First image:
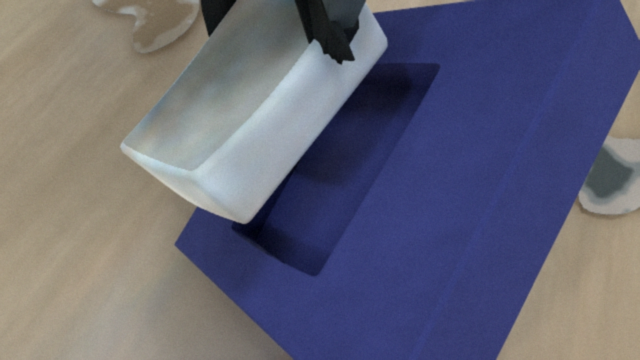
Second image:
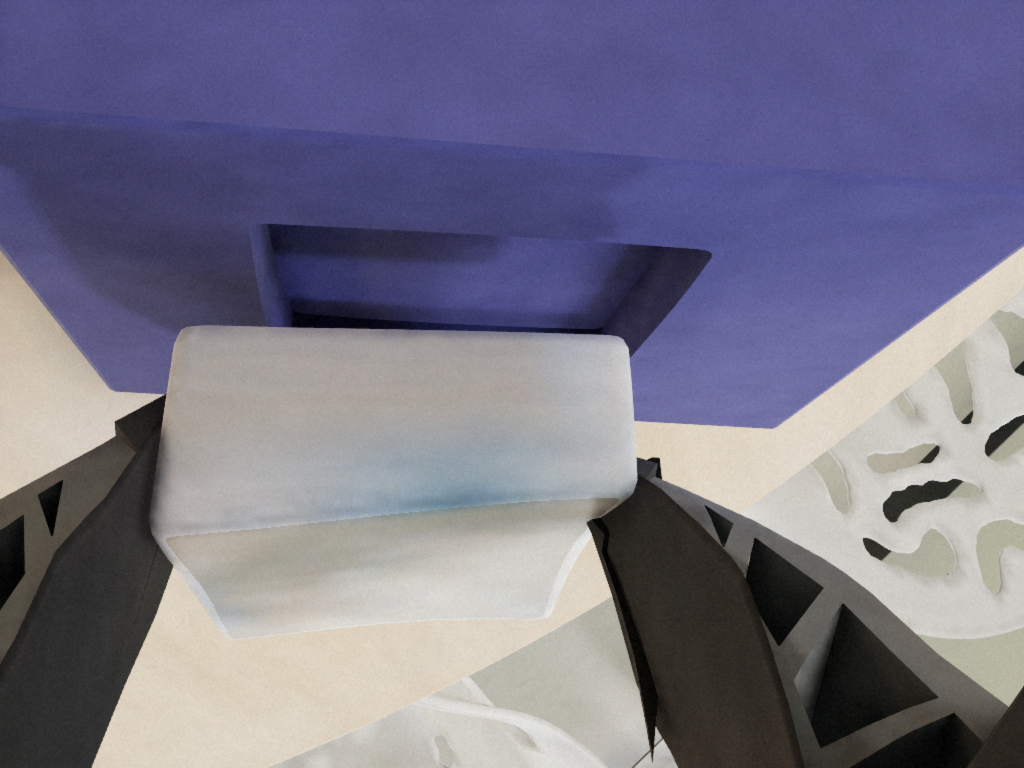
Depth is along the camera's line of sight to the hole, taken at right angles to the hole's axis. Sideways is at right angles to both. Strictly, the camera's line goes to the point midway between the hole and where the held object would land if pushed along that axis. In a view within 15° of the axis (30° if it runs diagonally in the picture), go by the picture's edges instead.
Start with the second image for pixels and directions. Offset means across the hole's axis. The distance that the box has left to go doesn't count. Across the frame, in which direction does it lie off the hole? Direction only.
left

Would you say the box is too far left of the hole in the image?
Yes

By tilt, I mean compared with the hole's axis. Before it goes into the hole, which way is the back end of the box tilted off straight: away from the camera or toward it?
The back end is tilted 9° toward the camera.
